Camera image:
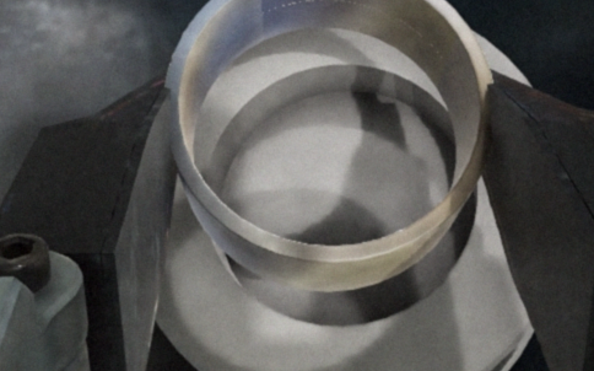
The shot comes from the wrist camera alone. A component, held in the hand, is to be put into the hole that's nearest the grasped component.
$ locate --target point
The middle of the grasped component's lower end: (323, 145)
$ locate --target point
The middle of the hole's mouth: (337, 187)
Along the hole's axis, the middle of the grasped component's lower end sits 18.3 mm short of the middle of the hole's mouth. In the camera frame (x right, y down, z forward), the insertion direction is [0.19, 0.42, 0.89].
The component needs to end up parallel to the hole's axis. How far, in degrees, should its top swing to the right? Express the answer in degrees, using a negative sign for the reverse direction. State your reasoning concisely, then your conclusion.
Lower end at (323, 145)
10 mm back along its center line: (325, 122)
If it were straight, that would be at (315, 120)
The difference has a component of 9.6 px to the right
At about 7.09 px/mm, that's 9.6 / 7.09 = 1.4 mm
Its top leans asin(1.4 / 10) = 8° that way, so its lower end points to the left
So: -8

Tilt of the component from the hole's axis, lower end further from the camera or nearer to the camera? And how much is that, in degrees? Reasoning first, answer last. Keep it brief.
Lower end at (323, 145)
10 mm back along its center line: (325, 122)
If it were straight, that would be at (315, 120)
The difference has a component of 4.8 px nearer to the camera
At about 6.5 px/mm, that's 4.8 / 6.5 = 0.7 mm
Its top leans asin(0.7 / 10) = 4° that way, so its lower end points further from the camera
So: 4° further

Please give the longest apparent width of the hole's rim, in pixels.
273

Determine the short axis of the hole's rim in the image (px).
259

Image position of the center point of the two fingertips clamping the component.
(322, 85)

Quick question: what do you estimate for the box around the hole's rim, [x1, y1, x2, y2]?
[204, 64, 477, 326]

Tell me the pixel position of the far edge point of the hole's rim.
(298, 71)

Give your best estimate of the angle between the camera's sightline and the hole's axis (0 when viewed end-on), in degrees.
19

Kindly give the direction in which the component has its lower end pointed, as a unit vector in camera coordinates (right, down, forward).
[0.04, 0.39, 0.92]

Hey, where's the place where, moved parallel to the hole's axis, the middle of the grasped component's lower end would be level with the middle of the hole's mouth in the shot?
(336, 184)

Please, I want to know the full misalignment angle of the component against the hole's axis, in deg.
9
